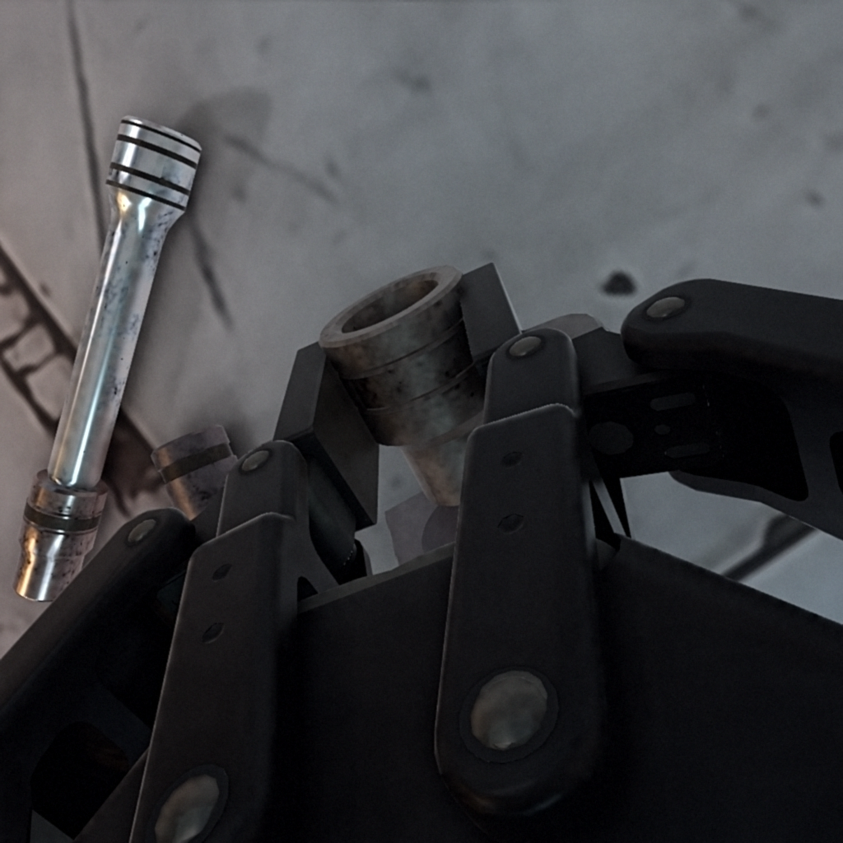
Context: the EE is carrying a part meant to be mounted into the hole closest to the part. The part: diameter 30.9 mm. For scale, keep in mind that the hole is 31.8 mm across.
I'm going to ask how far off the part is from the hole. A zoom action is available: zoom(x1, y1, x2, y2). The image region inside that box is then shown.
zoom(250, 110, 720, 580)
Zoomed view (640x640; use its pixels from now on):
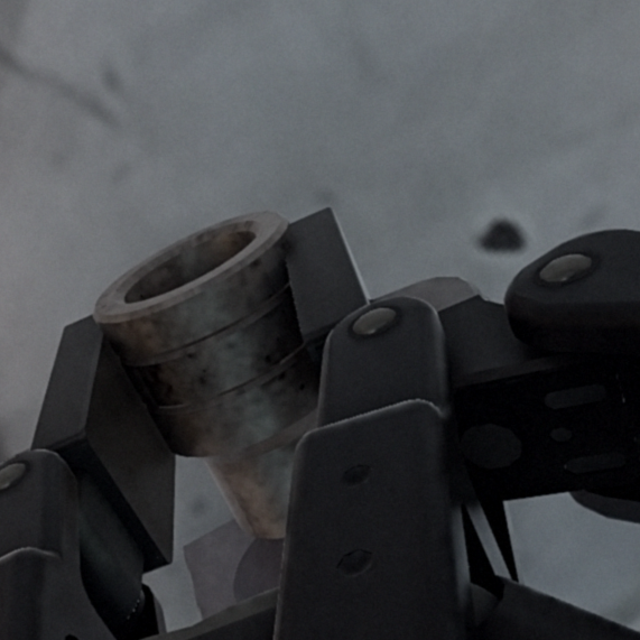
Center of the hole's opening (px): [318, 555]
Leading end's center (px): [304, 494]
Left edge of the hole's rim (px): [235, 602]
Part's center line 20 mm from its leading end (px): [252, 391]
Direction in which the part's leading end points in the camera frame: [0.43, 0.81, 0.40]
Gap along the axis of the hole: 11.9 mm
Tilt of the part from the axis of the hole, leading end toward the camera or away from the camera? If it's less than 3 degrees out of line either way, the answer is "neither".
Toward
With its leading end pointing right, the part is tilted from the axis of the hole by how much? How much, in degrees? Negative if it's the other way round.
-2
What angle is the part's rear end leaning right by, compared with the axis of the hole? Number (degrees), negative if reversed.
2
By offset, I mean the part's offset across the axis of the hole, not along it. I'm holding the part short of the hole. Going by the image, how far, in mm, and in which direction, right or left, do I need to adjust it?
2.8 mm, left
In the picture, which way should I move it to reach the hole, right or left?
left
